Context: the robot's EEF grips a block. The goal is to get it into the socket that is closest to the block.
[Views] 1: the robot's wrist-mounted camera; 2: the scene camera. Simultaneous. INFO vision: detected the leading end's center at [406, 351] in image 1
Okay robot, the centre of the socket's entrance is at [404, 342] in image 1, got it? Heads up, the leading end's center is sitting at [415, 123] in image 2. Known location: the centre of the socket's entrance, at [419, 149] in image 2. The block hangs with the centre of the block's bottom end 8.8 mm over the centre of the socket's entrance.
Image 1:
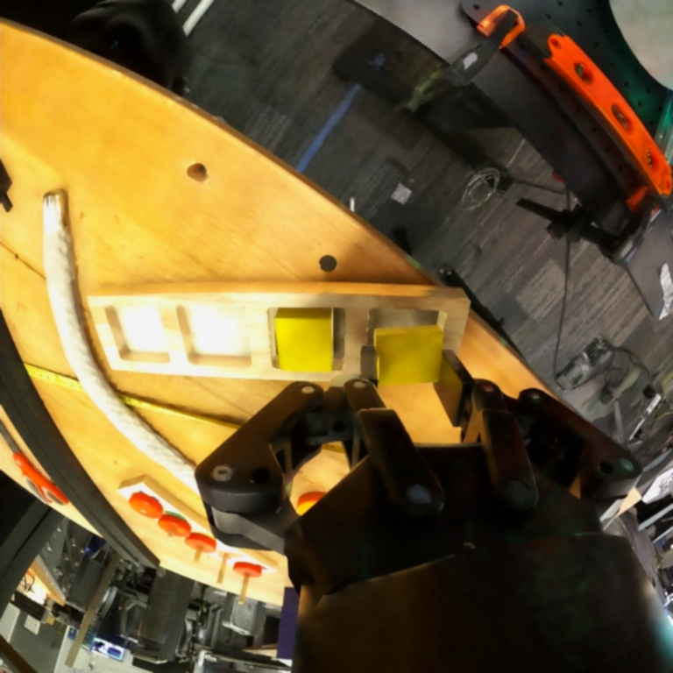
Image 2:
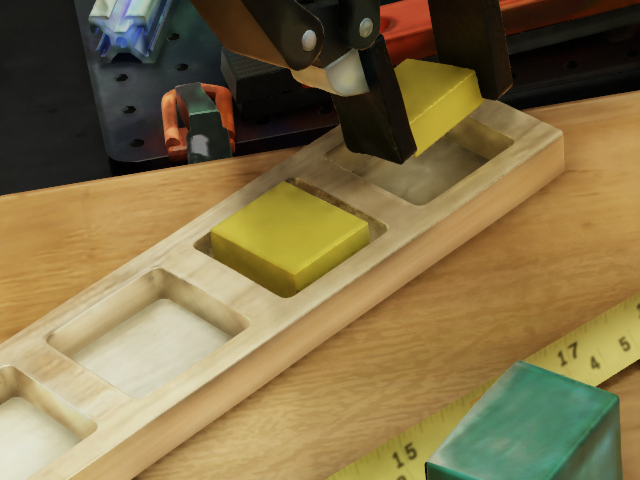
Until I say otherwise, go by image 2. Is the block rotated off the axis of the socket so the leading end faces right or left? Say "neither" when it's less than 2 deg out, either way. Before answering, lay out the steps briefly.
Leading end at [415, 123]
10 mm back along its center line: [407, 91]
If it were straight, that would be at [413, 93]
The difference has a component of 5.7 px left
At about 3.67 px/mm, that's 5.7 / 3.67 = 1.6 mm
Its back end leans asin(1.6 / 10) = 9° that way, so its leading end points right
=> Right
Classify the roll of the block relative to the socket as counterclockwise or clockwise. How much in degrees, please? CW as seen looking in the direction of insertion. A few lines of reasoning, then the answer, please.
Across its leading end, its midline runs from [380, 152] to [450, 95]
Matched to the socket, that would run from [375, 151] to [455, 96]
So it's rolled about 6° counterclockwise
=> 6 deg counterclockwise
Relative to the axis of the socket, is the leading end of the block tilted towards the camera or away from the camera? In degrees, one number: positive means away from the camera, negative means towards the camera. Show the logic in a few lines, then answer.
Leading end at [415, 123]
10 mm back along its center line: [407, 91]
If it were straight, that would be at [413, 93]
The difference has a component of 2.5 px away from the camera
At about 2.01 px/mm, that's 2.5 / 2.01 = 1.2 mm
Its back end leans asin(1.2 / 10) = 7° that way, so its leading end points towards the camera
=> -7
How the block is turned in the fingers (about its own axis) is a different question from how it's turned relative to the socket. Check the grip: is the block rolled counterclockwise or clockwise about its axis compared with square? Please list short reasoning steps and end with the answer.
Across its leading end, its midline runs from [380, 152] to [450, 95]
Square in the fingers, that would run from [375, 151] to [455, 96]
So it's rolled about 7° counterclockwise
=> Counterclockwise
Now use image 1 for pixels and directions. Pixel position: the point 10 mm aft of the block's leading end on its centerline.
[409, 359]
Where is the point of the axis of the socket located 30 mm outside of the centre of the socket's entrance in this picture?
[413, 378]
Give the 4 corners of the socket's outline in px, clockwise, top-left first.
[369, 307], [446, 310], [434, 372], [364, 371]
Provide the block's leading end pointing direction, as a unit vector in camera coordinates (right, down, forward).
[0.04, -0.34, 0.94]
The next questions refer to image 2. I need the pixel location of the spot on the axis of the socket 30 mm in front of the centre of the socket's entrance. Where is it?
[411, 58]
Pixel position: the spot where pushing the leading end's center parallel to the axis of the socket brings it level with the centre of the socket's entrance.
[418, 149]
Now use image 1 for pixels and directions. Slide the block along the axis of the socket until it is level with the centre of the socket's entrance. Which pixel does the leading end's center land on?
[403, 341]
